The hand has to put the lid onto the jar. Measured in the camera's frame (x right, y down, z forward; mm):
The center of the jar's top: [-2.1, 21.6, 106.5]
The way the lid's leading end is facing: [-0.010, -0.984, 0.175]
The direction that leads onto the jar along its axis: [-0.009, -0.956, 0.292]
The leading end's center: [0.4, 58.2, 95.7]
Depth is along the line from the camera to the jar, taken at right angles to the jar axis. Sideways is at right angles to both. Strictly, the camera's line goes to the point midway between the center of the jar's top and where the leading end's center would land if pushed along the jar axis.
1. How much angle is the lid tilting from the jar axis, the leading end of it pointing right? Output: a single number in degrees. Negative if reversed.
0

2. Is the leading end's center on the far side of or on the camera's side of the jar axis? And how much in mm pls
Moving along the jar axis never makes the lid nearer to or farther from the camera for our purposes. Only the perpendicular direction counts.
0.4 mm to the far side

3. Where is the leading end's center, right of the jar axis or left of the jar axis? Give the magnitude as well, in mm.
2.2 mm right

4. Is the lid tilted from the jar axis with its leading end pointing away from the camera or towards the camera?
towards
